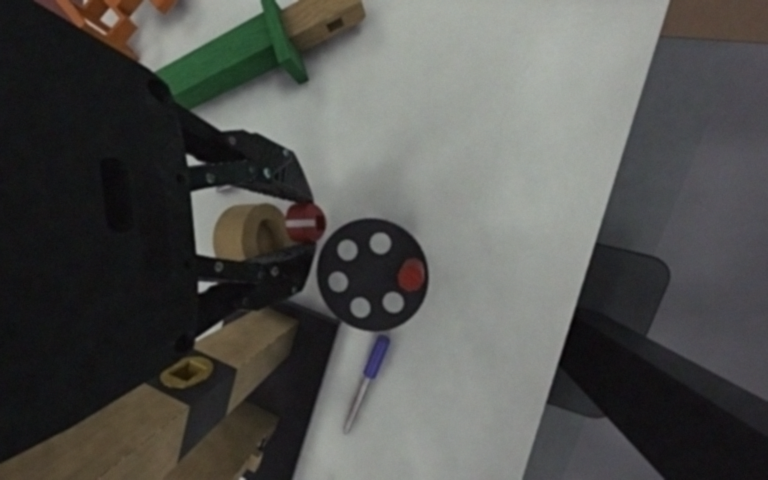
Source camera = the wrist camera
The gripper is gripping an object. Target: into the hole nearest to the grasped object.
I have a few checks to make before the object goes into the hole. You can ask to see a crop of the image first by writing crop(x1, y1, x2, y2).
crop(210, 150, 360, 300)
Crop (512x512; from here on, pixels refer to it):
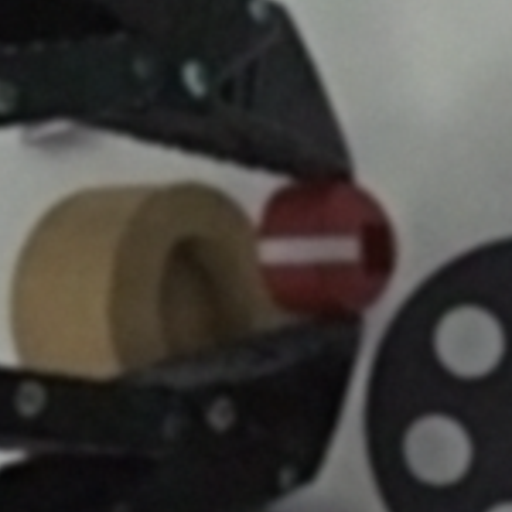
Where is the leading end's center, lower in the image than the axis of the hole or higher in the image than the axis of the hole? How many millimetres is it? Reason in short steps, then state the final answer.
Leading end at (298, 250), hole at (208, 308)
Gap along the axis ≈ 27.1 mm
Pushed straight in, it lands at (200, 254)
Its miss has a component of 54.4 px toward the top of the picture
Scale that way ≈ 3.93 px/mm
Offset = 54.4 / 3.93 = 13.8 mm
So: Higher, 13.8 mm
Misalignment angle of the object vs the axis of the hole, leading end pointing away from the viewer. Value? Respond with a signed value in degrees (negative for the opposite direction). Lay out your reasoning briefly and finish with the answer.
If it were straight, the object would be seen about 59° from end-on
It's seen about 52° from end-on
Its back end leans 59 - 52 = 7° toward the viewer, so its leading end points away from the viewer
So: +7
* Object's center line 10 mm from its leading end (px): (333, 249)
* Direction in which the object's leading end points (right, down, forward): [-0.95, 0.01, 0.30]
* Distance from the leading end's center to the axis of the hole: 14.0 mm
